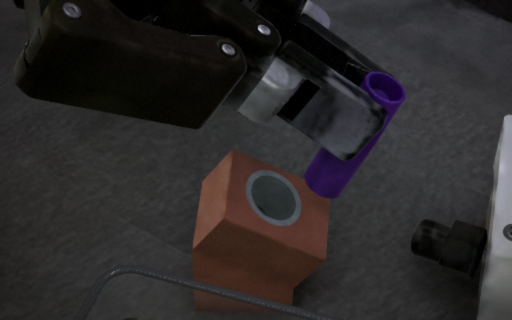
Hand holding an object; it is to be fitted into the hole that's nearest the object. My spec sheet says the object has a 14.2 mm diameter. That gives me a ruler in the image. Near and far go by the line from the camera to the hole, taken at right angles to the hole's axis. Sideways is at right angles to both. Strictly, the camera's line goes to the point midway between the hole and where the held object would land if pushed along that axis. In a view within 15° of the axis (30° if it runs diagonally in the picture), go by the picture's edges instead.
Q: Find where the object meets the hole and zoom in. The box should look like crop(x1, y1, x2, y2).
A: crop(190, 20, 490, 320)
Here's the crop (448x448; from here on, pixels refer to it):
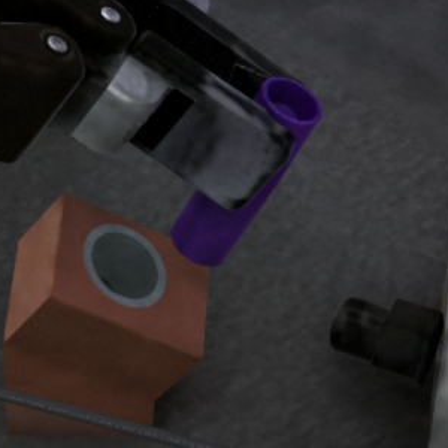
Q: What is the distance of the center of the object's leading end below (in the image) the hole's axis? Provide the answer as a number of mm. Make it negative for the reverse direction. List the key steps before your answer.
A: Leading end at (198, 242), hole at (125, 265)
Gap along the axis ≈ 24.4 mm
Pushed straight in, it lands at (142, 295)
Its miss has a component of 34.1 px toward the bottom of the picture
Scale that way ≈ 4.36 px/mm
Offset = 34.1 / 4.36 = 7.8 mm
Final answer: 7.8
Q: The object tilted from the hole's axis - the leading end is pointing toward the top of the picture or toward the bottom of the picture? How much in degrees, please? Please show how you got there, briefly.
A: Leading end at (198, 242)
30 mm back along its center line: (260, 149)
If it were straight, that would be at (275, 170)
The difference has a component of 25.8 px toward the top of the picture
At about 4.81 px/mm, that's 25.8 / 4.81 = 5.4 mm
Its back end leans asin(5.4 / 30) = 10° that way, so its leading end points toward the bottom of the picture
Final answer: Down, 10 degrees
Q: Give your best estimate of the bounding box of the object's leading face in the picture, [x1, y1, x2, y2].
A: [169, 218, 228, 267]
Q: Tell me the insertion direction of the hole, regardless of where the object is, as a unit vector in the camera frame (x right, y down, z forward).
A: [-0.49, 0.51, 0.71]
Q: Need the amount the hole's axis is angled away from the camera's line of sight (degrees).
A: 44 degrees
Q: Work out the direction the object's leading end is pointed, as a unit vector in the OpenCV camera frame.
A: [-0.39, 0.66, 0.64]
